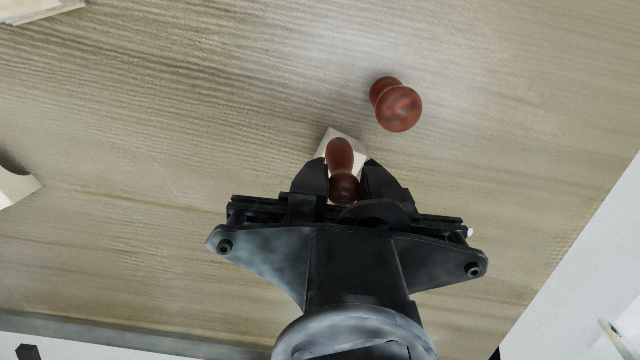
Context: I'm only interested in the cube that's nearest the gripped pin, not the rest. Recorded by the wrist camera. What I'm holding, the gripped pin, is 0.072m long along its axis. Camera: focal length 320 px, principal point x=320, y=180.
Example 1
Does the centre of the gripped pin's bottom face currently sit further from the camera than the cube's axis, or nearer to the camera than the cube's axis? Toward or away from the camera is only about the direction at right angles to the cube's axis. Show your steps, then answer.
Leading end at x=338, y=148, cube at x=340, y=164
Gap along the axis ≈ 1.7 mm
Pushed straight on, it lands at x=338, y=147
Its miss has a component of 17.6 px nearer to the camera
Scale that way ≈ 1.29 px/mm
Offset = 17.6 / 1.29 = 13.6 mm
So: nearer

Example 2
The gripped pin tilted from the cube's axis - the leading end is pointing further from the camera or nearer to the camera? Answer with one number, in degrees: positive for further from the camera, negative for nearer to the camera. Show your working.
If it were straight, the gripped pin would be seen about 22° from end-on
It's seen about 19° from end-on
Its rear end leans 22 - 19 = 3° nearer to the camera, so its leading end points further from the camera
So: 3

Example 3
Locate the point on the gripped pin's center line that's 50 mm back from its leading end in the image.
x=341, y=177

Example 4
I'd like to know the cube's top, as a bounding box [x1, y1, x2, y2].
[312, 139, 367, 188]

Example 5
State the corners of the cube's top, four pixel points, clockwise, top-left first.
x=330, y=139, x=367, y=156, x=348, y=188, x=312, y=172

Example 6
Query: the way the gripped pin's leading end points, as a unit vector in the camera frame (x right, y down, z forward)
[0.02, -0.42, 0.91]

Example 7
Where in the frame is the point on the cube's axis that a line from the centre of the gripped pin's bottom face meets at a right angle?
x=340, y=165

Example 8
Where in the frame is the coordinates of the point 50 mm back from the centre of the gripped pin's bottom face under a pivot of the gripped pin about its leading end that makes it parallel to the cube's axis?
x=342, y=181
